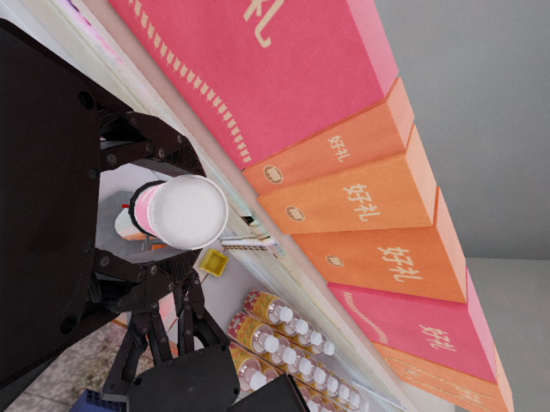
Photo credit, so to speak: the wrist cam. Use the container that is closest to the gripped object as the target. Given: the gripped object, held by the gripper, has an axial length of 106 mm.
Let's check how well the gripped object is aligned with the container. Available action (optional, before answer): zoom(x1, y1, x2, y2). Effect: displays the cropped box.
zoom(80, 140, 220, 280)
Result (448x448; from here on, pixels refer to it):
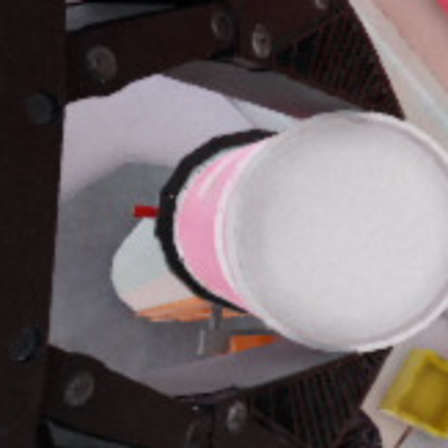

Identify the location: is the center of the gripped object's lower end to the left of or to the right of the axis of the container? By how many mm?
left, 6.0 mm

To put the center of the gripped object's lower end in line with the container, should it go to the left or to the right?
right

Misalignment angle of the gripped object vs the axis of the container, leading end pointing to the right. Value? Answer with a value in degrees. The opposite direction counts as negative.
1

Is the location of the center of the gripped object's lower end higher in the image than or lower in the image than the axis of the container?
lower

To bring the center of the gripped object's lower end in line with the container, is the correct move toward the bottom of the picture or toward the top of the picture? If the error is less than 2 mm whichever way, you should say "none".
up

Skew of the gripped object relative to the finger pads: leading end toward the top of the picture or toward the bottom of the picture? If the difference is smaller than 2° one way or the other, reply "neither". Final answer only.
neither

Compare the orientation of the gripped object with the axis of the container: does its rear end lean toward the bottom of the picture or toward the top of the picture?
down

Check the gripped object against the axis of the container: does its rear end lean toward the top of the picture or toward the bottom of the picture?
down
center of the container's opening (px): [269, 220]
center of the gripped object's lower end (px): [270, 225]
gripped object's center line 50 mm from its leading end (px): [305, 227]
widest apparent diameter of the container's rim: 173 px
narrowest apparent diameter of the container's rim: 153 px
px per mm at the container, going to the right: 2.6
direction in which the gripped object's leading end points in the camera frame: [-0.64, 0.00, 0.77]
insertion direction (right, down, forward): [-0.66, 0.14, 0.74]

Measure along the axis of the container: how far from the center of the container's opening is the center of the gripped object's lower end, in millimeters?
Hard to tell from this far: probably 11 to 43 mm. A closer look would help.
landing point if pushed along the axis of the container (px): [251, 234]
